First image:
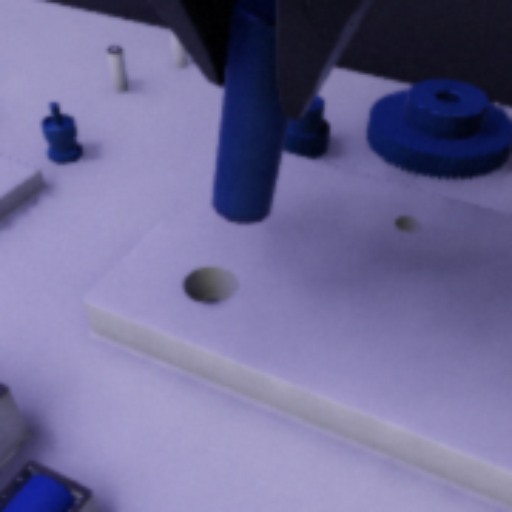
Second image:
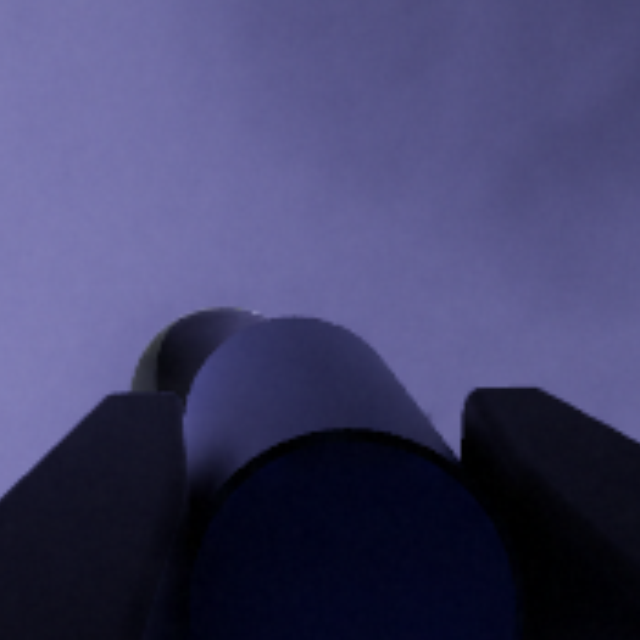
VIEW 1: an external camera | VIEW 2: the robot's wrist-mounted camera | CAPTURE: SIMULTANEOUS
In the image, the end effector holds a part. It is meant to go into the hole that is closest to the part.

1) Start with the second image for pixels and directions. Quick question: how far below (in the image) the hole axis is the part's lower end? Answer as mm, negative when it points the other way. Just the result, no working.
-3.8
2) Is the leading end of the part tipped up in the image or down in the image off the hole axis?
down
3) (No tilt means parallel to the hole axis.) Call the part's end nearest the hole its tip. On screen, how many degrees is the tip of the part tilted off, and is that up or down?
2°, down
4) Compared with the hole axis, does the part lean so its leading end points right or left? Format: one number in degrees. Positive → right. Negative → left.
-8
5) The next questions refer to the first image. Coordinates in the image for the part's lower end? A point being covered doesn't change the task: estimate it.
[241, 206]
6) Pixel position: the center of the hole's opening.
[211, 284]
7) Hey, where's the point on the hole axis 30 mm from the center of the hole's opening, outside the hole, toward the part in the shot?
[206, 198]
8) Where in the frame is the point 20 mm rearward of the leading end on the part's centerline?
[252, 138]
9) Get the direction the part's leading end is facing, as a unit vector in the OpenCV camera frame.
[-0.15, 0.61, 0.78]
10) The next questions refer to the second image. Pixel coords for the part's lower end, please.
[295, 427]
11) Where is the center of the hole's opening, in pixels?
[225, 405]
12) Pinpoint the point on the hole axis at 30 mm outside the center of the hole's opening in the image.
[174, 480]
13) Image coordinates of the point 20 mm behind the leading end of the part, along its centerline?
[313, 481]
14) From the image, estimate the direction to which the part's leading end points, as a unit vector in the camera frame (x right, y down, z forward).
[0.02, 0.05, 1.00]
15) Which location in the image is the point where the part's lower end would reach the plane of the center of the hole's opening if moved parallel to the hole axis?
[322, 364]
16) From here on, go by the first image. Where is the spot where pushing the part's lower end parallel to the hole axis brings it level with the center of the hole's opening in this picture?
[241, 286]
